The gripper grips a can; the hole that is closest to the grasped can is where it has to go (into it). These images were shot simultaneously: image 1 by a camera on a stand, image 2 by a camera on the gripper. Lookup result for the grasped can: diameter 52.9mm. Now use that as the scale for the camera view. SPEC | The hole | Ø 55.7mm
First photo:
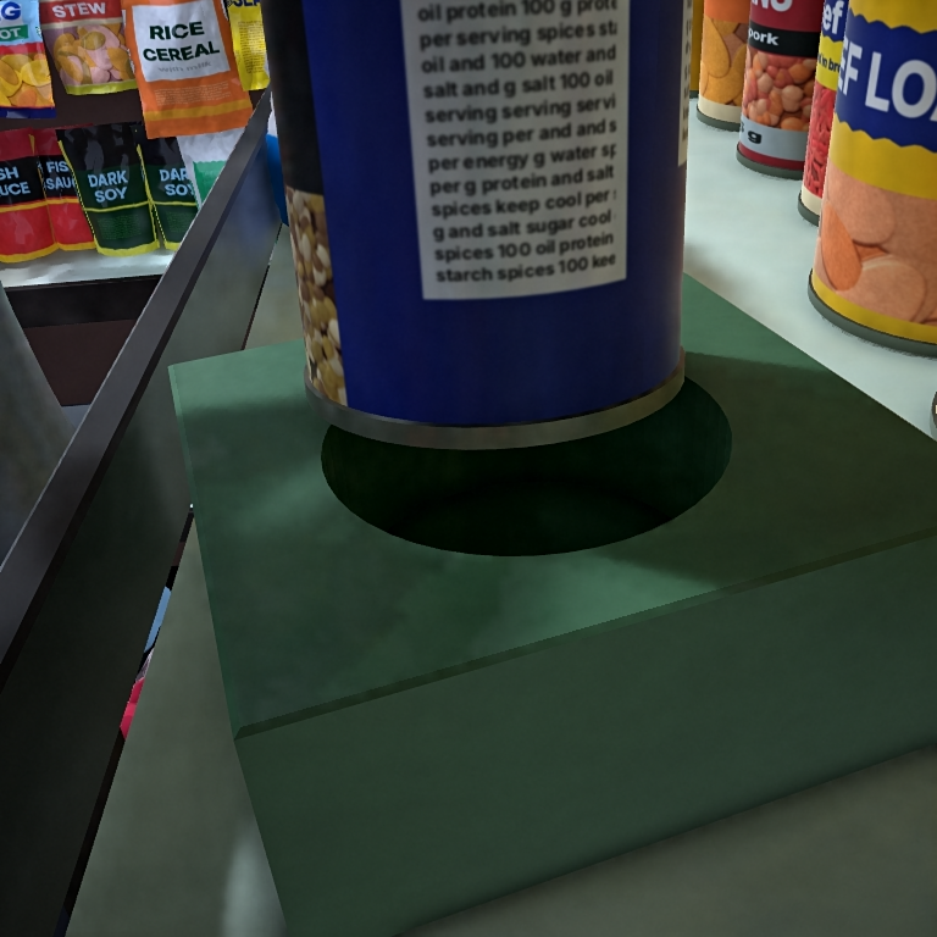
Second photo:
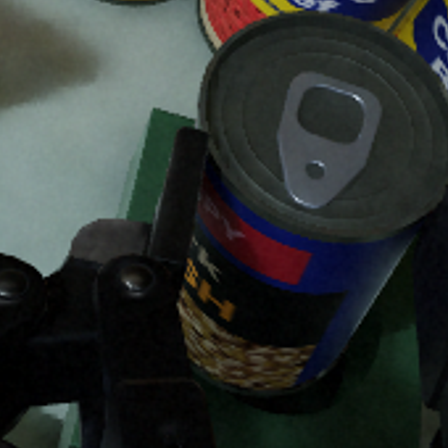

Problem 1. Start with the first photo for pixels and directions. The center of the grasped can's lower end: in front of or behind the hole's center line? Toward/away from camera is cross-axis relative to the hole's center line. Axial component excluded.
behind

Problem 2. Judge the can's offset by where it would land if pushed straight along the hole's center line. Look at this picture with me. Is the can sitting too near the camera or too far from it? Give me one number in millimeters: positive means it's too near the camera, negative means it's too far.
-7.9 mm

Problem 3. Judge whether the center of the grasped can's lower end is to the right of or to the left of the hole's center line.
left

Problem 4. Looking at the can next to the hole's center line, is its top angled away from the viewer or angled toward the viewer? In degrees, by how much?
8° away

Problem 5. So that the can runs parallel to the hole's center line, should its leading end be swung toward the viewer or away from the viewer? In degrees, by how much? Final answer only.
8° away

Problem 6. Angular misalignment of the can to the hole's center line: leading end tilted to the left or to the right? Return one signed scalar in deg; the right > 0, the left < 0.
-1

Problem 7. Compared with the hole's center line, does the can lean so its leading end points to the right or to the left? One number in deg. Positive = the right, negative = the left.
-1
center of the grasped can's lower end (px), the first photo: [493, 373]
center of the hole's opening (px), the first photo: [523, 431]
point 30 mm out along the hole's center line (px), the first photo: [513, 219]
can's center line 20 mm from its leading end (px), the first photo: [486, 231]
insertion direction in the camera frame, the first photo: [0.07, 0.84, 0.54]
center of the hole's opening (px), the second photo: [283, 304]
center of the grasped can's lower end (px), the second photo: [257, 292]
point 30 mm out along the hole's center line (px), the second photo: [321, 261]
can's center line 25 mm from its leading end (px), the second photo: [276, 247]
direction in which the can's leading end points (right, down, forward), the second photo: [-0.19, 0.64, 0.74]
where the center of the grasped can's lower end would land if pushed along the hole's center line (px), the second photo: [251, 299]
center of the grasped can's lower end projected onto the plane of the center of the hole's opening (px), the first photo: [495, 405]

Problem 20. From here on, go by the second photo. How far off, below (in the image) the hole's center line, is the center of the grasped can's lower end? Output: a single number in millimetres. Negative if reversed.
-0.3

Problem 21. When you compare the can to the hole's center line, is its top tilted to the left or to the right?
left

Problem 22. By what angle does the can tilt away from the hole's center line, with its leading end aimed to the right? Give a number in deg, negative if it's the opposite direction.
6
